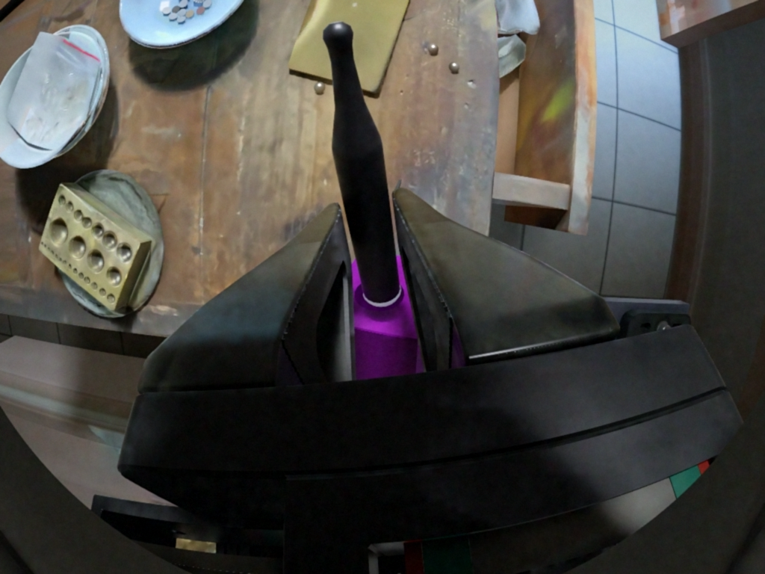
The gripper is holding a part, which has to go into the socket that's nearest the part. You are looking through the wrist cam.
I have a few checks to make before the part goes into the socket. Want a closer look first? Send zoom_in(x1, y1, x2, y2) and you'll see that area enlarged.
zoom_in(250, 150, 470, 370)
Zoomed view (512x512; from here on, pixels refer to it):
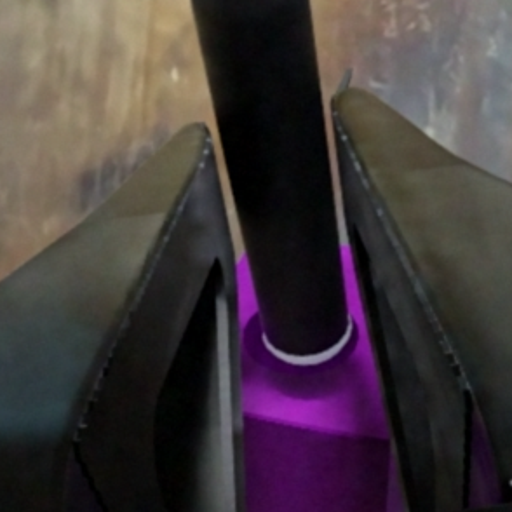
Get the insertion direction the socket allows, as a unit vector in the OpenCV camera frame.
[0.02, 0.75, 0.66]
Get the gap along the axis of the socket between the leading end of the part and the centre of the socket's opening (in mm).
7.7
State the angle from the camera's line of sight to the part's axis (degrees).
41
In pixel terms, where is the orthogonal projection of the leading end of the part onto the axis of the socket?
[299, 297]
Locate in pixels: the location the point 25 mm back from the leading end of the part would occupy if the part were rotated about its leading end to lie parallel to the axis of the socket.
[304, 197]
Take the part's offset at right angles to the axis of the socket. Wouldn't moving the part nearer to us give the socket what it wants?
No
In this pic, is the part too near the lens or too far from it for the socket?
Too near
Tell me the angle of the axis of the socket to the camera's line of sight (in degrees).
48
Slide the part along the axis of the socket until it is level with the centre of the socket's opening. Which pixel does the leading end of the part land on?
[309, 375]
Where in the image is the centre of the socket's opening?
[300, 334]
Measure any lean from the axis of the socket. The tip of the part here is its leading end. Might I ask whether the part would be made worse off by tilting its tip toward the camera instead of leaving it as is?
No
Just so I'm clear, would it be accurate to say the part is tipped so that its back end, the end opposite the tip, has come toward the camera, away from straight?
Yes
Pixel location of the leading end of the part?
[308, 338]
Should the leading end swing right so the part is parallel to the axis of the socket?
no
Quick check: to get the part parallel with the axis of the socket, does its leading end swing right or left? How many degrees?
5 deg left
